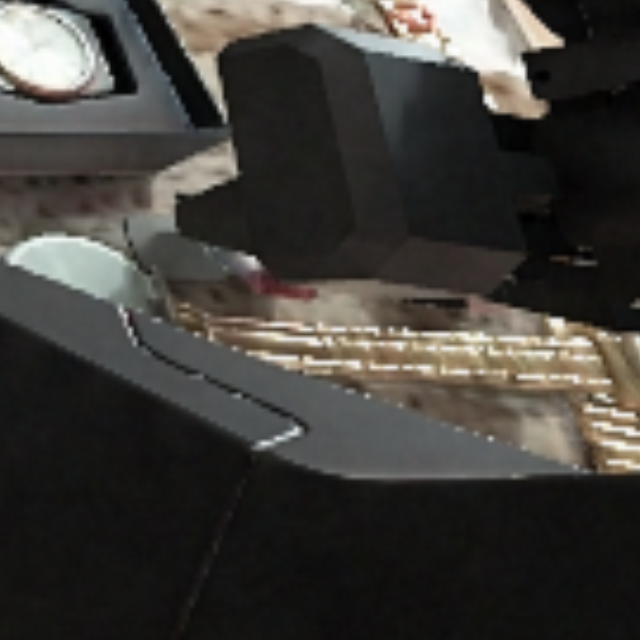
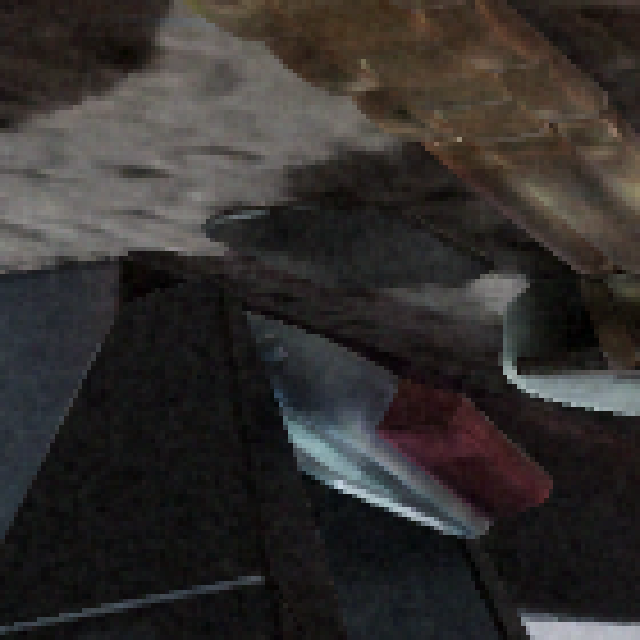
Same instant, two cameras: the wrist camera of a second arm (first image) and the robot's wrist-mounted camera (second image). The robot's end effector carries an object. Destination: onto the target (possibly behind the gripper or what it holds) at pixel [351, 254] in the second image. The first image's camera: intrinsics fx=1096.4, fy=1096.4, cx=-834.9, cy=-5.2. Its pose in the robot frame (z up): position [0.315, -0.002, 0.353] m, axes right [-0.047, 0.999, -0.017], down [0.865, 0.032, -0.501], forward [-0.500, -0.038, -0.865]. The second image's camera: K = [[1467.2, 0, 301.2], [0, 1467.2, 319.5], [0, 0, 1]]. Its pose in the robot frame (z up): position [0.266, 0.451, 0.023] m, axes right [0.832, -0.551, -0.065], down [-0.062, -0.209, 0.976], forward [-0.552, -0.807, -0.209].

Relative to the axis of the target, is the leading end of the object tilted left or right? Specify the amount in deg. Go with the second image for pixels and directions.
right, 22.8°
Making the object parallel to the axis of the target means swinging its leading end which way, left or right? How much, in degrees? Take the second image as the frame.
left, 22.8°
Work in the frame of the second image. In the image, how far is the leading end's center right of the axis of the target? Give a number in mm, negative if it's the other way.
+0.5
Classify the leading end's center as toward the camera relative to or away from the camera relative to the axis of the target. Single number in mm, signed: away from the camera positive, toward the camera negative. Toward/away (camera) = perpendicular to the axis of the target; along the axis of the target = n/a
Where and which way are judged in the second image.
-7.6
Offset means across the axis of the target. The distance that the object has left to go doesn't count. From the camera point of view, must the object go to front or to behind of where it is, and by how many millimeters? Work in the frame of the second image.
To behind, 7.6 mm
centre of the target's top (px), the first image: [177, 247]
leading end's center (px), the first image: [238, 247]
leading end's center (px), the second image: [348, 383]
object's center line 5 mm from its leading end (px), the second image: [325, 429]
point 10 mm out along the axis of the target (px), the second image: [346, 349]
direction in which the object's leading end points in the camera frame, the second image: [0.45, -0.87, 0.20]
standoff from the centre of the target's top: 14.8 mm
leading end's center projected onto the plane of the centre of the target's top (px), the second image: [357, 234]
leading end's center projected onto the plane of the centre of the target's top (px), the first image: [201, 261]
